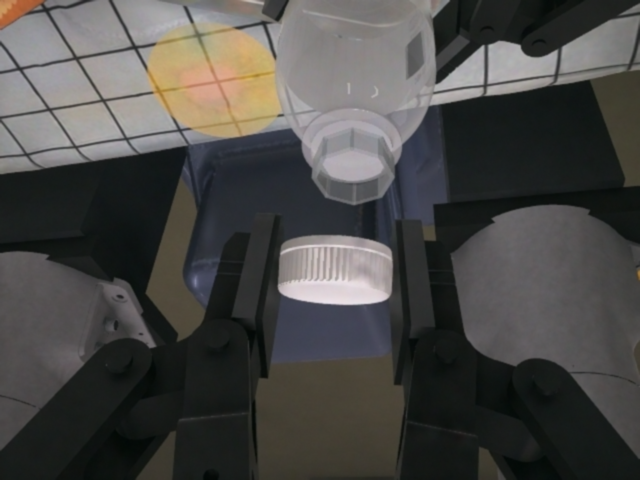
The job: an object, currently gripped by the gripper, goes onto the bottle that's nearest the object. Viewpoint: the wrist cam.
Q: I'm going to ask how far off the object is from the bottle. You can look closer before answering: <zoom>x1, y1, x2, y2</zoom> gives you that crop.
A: <zoom>230, 70, 460, 300</zoom>
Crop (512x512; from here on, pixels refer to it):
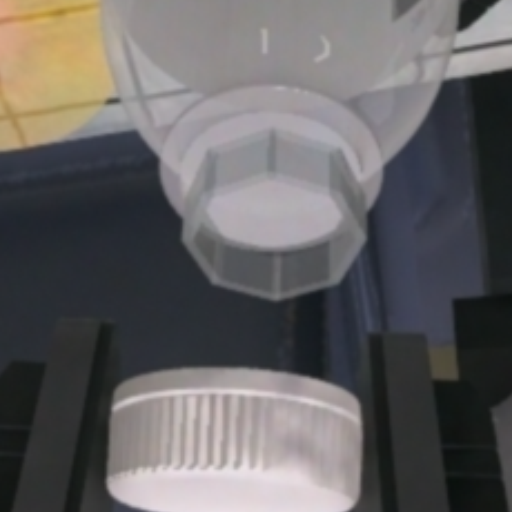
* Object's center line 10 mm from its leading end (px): (232, 484)
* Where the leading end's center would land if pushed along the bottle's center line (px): (246, 227)
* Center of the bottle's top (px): (274, 239)

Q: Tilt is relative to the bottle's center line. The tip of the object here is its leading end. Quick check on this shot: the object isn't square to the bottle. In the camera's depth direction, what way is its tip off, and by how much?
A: Toward the camera, 22°
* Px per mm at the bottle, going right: 7.5

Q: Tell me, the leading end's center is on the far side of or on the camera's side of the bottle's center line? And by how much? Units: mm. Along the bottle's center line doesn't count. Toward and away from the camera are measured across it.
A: Camera's side, 1.8 mm

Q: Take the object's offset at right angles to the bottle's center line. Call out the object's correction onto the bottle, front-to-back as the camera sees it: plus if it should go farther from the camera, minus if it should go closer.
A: +1.8 mm
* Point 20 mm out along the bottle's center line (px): (269, 355)
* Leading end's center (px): (236, 401)
